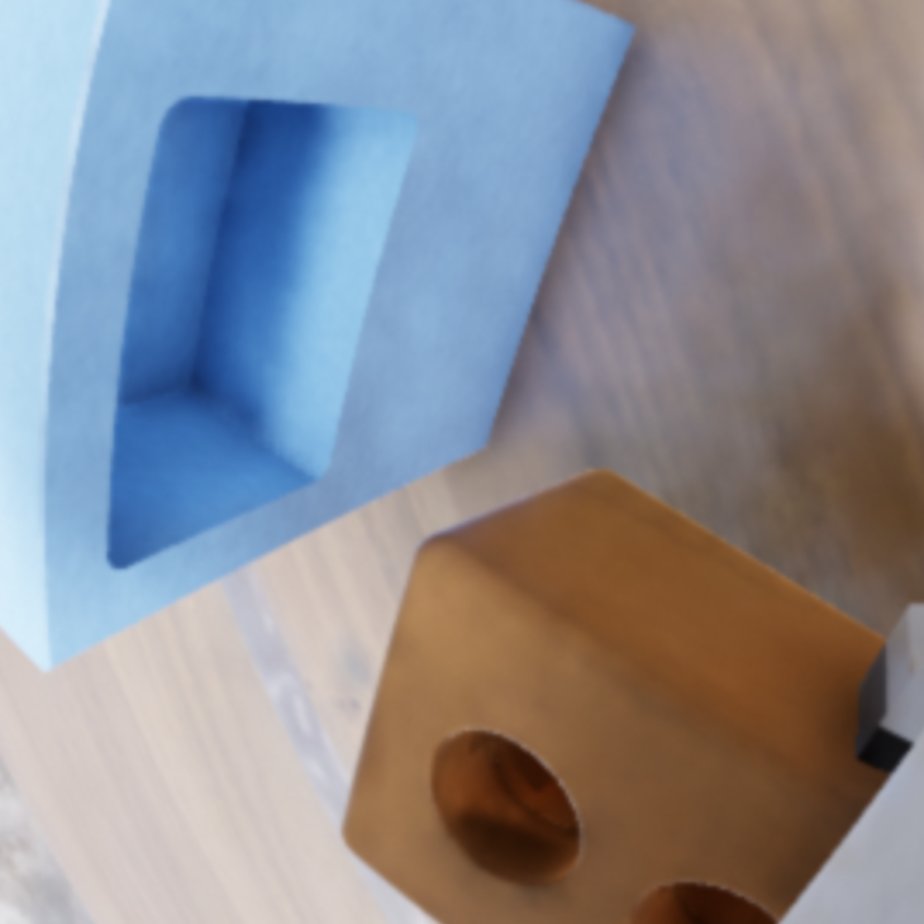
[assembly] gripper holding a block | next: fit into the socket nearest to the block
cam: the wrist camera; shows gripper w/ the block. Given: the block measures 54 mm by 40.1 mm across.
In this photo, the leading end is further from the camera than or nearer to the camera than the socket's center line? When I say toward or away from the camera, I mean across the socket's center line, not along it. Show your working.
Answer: Leading end at (458, 650), socket at (258, 329)
Gap along the axis ≈ 35.3 mm
Pushed straight in, it lands at (273, 526)
Its miss has a component of 116.2 px further from the camera
Scale that way ≈ 4.1 px/mm
Offset = 116.2 / 4.1 = 28.3 mm
So: Further

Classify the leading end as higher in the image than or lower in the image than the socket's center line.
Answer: Lower

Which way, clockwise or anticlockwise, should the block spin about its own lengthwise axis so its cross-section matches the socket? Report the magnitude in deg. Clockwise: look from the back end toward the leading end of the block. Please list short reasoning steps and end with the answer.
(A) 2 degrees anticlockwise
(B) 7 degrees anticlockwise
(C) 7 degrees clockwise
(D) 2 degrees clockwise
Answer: Across its leading end, its midline runs from (416, 775) to (515, 490)
Matched to the socket, that would run from (419, 773) to (511, 491)
So it's rolled about 2° clockwise
So: A

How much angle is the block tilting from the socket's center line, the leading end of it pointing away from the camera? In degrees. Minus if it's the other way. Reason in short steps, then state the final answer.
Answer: If it were straight, the block would be seen about 72° from end-on
It's seen about 69° from end-on
Its back end leans 72 - 69 = 3° nearer to the camera, so its leading end points further from the camera
So: 3

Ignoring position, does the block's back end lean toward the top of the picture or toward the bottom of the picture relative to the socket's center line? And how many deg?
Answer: Down, 4 degrees

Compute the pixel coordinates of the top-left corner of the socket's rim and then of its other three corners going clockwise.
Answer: (166, 95), (423, 113), (326, 477), (106, 577)

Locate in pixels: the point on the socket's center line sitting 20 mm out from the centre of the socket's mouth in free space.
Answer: (374, 396)

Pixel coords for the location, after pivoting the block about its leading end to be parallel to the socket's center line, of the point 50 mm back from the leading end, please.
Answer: (782, 837)

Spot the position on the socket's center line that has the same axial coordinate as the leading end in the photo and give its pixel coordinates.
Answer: (478, 457)
